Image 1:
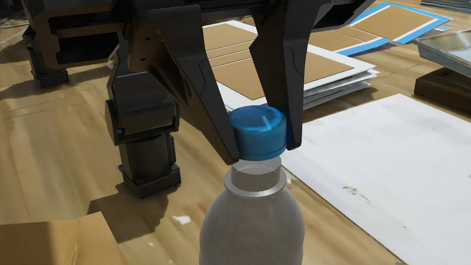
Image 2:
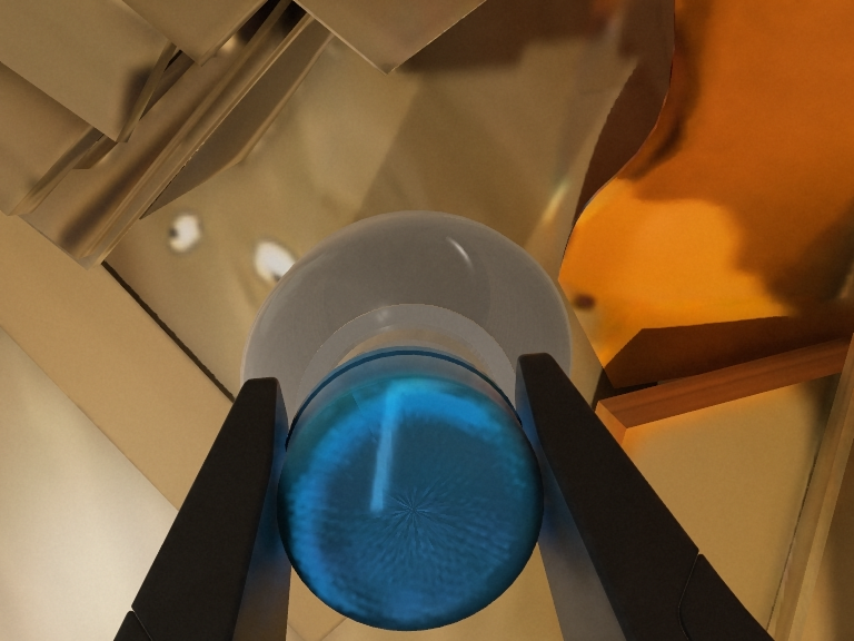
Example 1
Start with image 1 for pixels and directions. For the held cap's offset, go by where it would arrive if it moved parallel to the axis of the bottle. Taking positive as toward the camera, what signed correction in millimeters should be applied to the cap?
+2.4 mm

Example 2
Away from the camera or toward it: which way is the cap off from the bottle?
away
